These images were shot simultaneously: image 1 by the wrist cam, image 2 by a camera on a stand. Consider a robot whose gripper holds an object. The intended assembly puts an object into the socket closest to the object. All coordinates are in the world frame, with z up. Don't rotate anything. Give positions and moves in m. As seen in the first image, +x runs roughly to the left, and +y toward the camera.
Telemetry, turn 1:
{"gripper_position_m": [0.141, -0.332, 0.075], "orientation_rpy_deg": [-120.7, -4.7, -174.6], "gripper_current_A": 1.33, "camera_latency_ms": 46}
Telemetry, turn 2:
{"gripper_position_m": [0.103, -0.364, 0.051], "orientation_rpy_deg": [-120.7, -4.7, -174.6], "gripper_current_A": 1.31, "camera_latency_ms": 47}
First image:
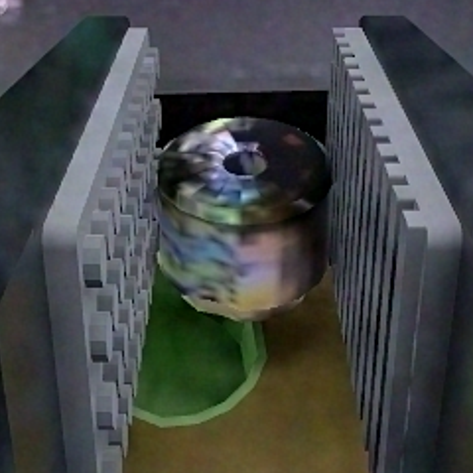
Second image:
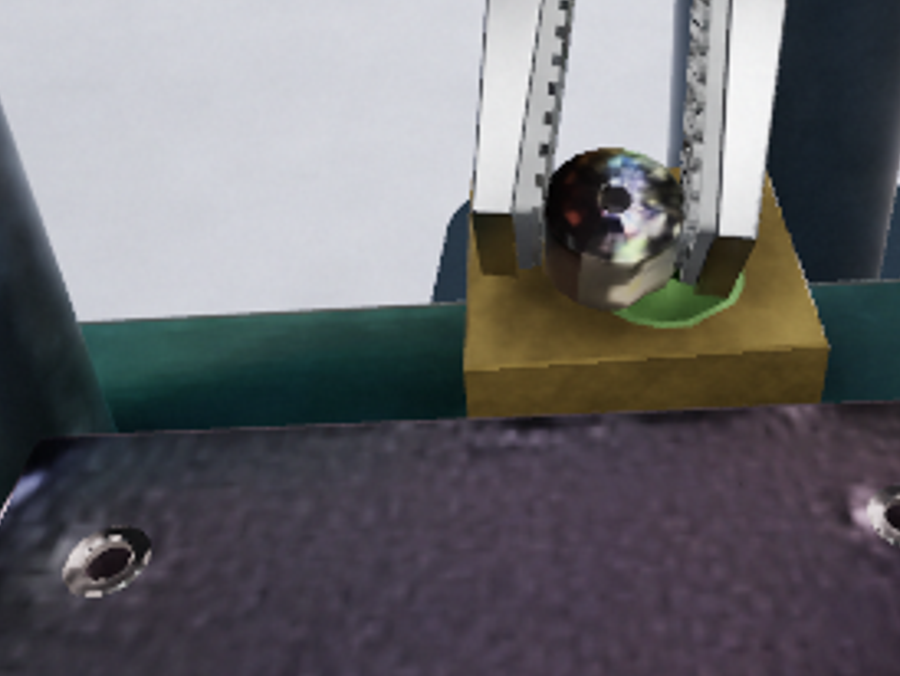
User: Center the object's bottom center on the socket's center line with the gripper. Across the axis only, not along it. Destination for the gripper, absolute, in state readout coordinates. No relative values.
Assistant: [0.111, -0.359, 0.051]
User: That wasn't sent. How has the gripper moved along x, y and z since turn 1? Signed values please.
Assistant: [-0.038, -0.032, -0.024]
